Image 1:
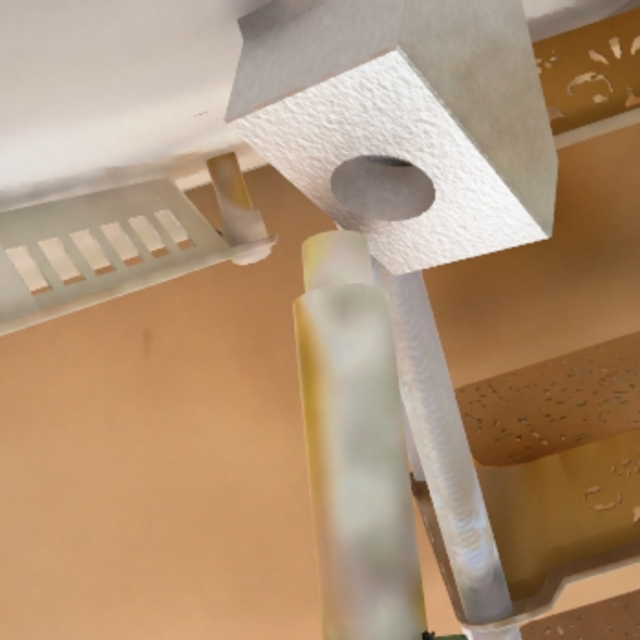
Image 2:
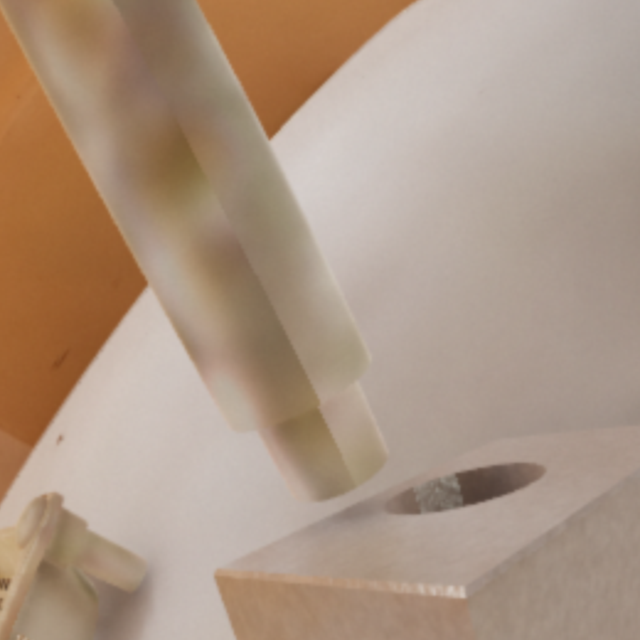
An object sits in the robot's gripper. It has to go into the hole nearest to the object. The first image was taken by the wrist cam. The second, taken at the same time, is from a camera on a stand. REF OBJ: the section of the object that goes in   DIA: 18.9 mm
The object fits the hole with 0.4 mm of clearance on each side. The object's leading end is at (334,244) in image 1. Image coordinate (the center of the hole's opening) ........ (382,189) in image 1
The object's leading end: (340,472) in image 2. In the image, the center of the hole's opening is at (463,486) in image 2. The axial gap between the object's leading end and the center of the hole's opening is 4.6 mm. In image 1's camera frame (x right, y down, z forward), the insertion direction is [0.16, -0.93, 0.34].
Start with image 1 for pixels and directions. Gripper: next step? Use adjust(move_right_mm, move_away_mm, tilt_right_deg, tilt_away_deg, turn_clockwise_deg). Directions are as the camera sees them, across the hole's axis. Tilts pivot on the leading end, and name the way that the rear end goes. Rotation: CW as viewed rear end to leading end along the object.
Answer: adjust(7.2, -13.9, -15, -9, 0)
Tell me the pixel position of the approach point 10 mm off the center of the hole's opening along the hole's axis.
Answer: (374,235)
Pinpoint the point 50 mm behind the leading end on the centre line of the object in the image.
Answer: (360,492)
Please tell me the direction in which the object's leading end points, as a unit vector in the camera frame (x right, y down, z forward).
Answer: [-0.10, -0.98, 0.17]
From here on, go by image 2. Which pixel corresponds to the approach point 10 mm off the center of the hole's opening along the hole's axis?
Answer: (442,404)
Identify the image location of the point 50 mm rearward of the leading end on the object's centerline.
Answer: (153,108)
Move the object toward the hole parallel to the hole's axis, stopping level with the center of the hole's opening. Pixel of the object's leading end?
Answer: (350,506)
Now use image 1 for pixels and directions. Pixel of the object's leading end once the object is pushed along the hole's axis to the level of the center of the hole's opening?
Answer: (338,224)
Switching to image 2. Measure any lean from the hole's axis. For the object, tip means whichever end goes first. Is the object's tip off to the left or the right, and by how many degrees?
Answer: The right, 8°
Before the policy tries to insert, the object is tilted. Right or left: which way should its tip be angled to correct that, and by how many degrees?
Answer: Left, 8 degrees
